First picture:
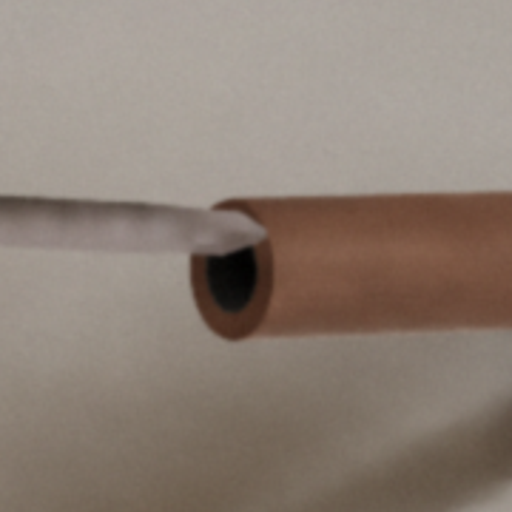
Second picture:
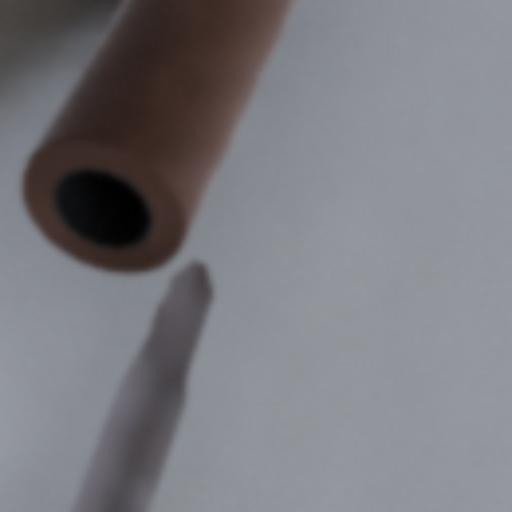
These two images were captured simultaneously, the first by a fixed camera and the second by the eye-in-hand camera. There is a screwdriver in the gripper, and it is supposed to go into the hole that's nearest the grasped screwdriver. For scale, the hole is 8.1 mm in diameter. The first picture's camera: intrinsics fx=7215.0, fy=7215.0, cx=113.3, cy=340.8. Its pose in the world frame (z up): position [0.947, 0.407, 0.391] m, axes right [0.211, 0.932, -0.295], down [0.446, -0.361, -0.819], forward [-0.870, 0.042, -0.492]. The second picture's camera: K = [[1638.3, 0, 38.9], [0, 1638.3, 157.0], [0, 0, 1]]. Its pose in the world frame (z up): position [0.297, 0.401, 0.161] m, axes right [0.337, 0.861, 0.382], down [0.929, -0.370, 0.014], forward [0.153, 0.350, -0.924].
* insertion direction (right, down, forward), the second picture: [0.37, -0.63, 0.69]
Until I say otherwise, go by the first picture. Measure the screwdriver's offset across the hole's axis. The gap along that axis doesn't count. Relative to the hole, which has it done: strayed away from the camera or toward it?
toward
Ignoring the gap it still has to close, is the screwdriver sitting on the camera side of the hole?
Yes
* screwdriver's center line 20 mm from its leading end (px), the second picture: (129, 455)
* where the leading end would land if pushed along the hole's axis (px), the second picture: (206, 248)
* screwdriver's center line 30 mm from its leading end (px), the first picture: (21, 223)
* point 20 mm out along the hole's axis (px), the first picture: (67, 275)
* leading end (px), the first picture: (264, 235)
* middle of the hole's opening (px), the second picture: (102, 209)
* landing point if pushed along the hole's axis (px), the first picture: (280, 234)
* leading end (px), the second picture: (198, 265)
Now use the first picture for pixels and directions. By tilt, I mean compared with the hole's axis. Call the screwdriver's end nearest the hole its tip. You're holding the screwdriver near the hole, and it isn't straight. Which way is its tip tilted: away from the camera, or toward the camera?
away
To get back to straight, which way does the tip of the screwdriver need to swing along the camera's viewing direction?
Toward the camera
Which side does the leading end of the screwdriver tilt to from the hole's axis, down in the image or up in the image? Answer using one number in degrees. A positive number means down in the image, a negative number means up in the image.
3
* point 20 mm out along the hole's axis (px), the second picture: (7, 388)
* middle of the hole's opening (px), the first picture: (231, 269)
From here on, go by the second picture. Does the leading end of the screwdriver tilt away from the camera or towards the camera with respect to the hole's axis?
away
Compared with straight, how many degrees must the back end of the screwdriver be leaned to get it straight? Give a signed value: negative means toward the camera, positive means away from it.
+3°
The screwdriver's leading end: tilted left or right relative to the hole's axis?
left
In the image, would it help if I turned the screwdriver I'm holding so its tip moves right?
Yes
